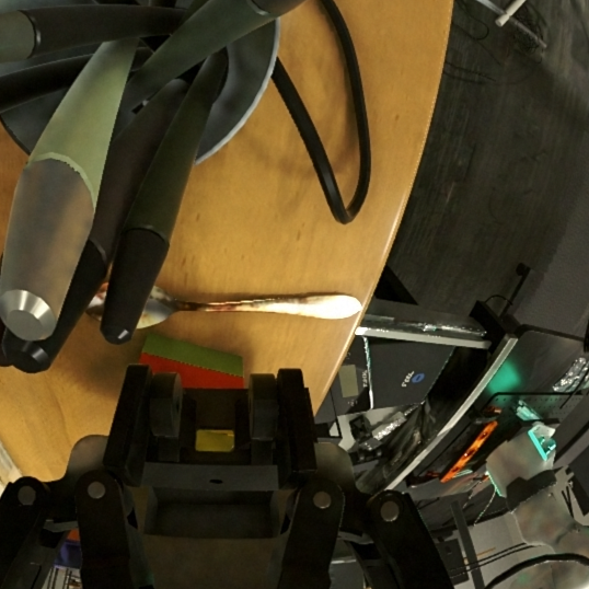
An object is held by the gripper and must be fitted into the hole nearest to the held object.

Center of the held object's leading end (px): [217, 456]
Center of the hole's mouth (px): [212, 511]
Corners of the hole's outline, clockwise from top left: [150, 482], [276, 483], [281, 537], [142, 535]
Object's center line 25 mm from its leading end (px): [215, 431]
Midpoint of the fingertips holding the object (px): [215, 374]
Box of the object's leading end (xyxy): [129, 421, 304, 489]
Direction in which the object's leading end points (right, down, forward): [0.02, 0.75, 0.67]
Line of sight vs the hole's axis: 21 degrees
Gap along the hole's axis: 58.1 mm
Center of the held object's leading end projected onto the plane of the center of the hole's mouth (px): [218, 504]
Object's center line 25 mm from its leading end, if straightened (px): [216, 425]
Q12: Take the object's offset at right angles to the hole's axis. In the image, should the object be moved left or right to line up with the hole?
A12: Left
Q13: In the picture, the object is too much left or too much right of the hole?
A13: Too much right
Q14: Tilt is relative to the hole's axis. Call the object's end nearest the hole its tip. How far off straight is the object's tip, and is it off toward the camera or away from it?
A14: 7°, away from the camera
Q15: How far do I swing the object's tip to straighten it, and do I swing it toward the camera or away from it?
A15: 7°, toward the camera
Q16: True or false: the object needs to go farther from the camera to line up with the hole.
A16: False
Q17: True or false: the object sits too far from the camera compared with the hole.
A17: True
